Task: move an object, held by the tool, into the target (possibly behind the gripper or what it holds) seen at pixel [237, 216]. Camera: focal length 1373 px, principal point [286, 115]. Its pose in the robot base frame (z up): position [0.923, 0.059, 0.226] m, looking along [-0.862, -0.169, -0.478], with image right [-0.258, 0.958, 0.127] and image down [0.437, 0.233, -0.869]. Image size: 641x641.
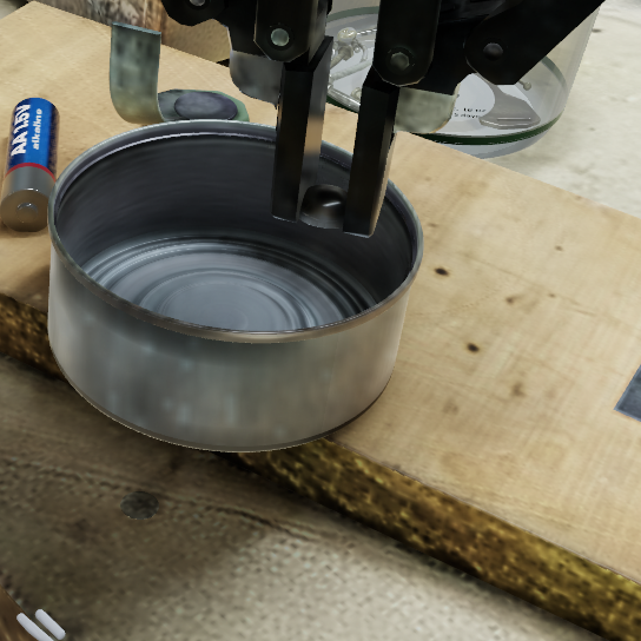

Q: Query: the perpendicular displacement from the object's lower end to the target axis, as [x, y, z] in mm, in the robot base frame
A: [1.1, -19.6, 0.0]
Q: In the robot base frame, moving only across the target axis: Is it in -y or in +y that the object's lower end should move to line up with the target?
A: -y
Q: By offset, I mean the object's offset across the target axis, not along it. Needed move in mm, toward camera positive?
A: -2.5 mm
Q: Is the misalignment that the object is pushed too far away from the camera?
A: No
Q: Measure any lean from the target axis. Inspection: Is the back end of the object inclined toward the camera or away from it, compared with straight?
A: The back end is inclined 3.3° away from the camera.
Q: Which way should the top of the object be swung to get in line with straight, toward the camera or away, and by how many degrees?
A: Toward the camera, 3.3°
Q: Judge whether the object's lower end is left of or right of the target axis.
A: Right
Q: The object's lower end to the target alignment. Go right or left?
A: Left
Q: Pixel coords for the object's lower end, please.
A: [325, 212]
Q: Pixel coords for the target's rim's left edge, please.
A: [57, 189]
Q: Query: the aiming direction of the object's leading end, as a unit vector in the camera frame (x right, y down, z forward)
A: [-0.11, 0.90, 0.43]
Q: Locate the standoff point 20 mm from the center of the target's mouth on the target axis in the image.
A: [247, 141]
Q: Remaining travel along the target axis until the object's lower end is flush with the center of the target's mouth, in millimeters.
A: 6.0 mm
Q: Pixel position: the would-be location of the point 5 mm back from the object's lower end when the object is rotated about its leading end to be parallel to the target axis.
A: [328, 194]
